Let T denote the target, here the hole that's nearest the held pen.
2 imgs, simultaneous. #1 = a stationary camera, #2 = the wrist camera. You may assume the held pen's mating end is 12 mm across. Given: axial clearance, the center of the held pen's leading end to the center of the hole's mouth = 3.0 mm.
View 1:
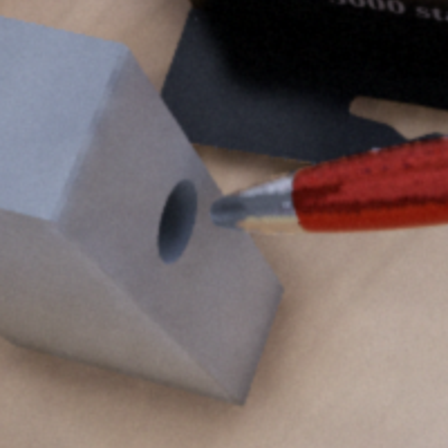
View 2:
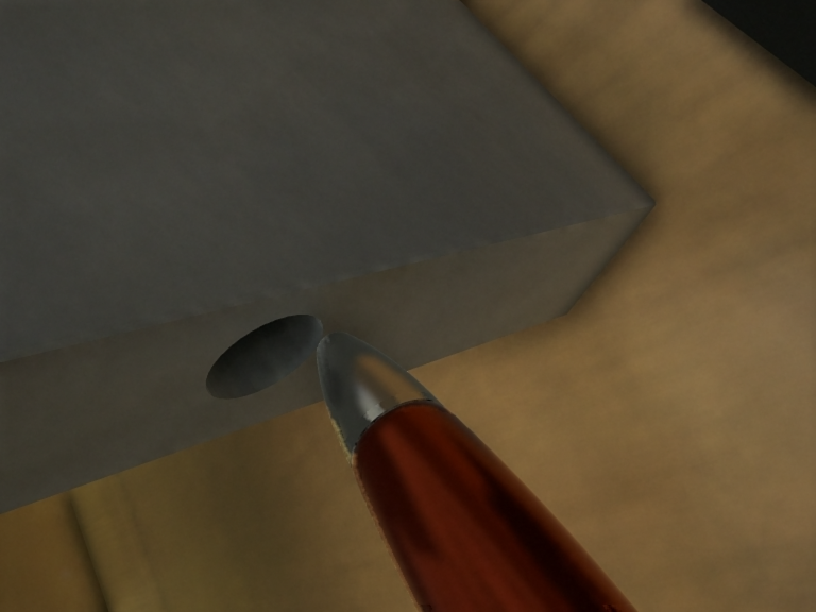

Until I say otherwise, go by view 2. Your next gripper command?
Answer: Tilt the held pen's back end 21° to the far side, pivoting on its leading end. Move the held pen 6.2 mm left. Then slide it straight in.
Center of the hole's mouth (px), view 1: (178, 221)
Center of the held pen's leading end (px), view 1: (214, 214)
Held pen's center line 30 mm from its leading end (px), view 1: (399, 187)
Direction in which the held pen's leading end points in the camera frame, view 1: [-0.96, 0.13, 0.24]
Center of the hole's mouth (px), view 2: (266, 357)
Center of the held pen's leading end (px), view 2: (332, 345)
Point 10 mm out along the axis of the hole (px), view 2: (316, 436)
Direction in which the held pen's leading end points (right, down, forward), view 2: [-0.47, -0.54, 0.70]
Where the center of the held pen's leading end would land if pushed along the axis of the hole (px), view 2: (317, 322)
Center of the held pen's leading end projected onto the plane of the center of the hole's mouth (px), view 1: (195, 209)
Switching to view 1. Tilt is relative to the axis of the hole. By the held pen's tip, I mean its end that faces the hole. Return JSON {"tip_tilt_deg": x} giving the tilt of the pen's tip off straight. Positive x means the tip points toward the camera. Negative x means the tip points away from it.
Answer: {"tip_tilt_deg": -7}
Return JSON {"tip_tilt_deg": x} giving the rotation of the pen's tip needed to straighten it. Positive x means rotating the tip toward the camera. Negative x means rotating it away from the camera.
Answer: {"tip_tilt_deg": 7}
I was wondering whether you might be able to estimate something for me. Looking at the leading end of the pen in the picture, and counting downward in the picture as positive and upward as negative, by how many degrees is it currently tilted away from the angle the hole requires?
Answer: +20°
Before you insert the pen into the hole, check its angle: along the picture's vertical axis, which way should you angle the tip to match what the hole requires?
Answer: Up
